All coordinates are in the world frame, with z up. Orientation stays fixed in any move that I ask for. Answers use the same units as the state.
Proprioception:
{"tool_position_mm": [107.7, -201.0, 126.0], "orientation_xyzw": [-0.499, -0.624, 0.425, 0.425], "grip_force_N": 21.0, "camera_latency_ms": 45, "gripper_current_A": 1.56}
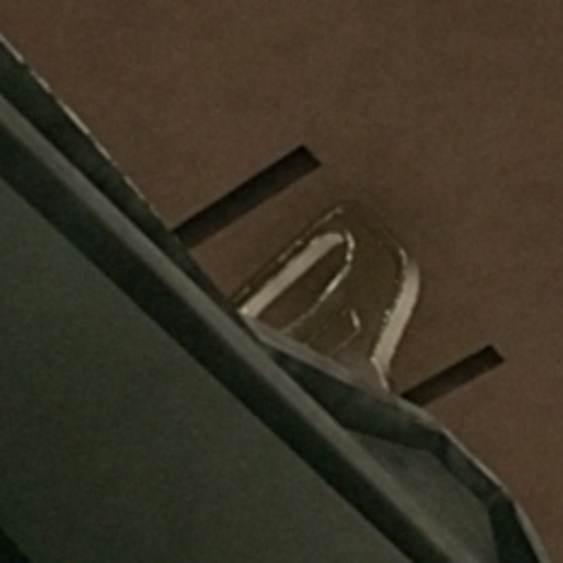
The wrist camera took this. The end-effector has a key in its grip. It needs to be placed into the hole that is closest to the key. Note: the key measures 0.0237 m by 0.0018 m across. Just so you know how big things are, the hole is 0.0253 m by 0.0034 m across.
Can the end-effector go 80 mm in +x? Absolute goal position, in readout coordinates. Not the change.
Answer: [187.7, -201.0, 126.0]
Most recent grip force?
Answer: 21.0 N
